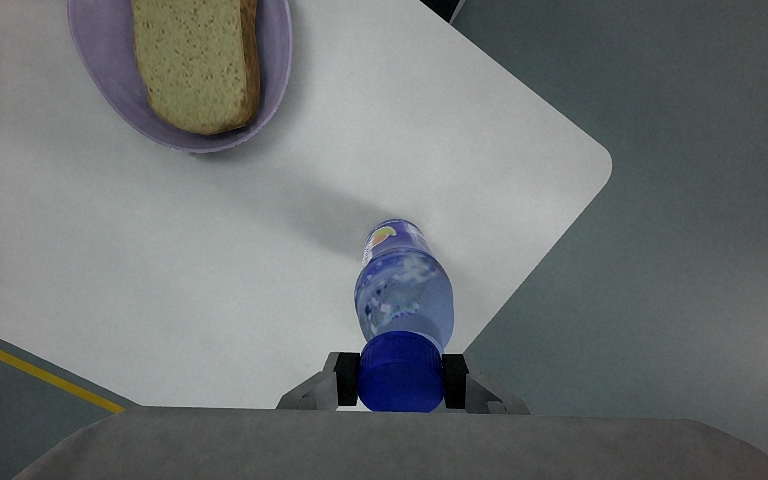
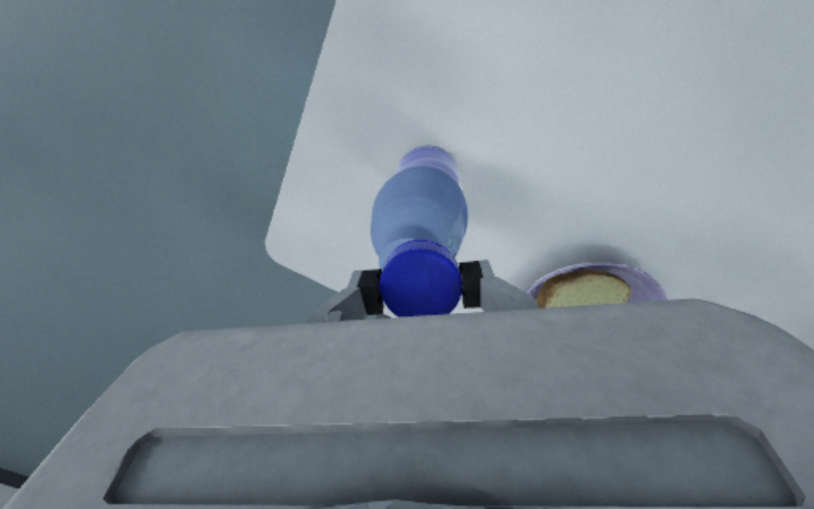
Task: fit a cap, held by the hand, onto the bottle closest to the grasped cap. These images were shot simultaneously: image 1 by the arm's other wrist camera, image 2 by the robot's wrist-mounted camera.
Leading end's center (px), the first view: (400, 361)
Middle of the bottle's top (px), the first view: (412, 360)
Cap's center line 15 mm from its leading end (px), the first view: (400, 387)
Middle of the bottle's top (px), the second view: (409, 266)
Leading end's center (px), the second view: (421, 274)
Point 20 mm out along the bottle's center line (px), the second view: (405, 287)
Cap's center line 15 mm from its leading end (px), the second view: (420, 286)
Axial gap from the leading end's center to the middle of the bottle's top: 4 mm
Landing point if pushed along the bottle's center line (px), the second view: (421, 270)
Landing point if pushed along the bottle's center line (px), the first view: (400, 355)
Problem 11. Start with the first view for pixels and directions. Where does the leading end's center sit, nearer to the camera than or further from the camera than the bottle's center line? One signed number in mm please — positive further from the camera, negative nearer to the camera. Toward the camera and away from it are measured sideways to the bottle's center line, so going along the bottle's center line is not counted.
-3
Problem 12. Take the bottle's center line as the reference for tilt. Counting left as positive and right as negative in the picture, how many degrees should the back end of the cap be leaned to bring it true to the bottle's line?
-3°
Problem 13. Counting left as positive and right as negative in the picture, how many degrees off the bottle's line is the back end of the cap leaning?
3°
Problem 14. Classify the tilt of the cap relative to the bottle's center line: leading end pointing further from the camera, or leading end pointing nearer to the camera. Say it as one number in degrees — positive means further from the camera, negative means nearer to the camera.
-10
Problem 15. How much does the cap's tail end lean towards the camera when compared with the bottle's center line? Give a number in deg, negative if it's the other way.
-10
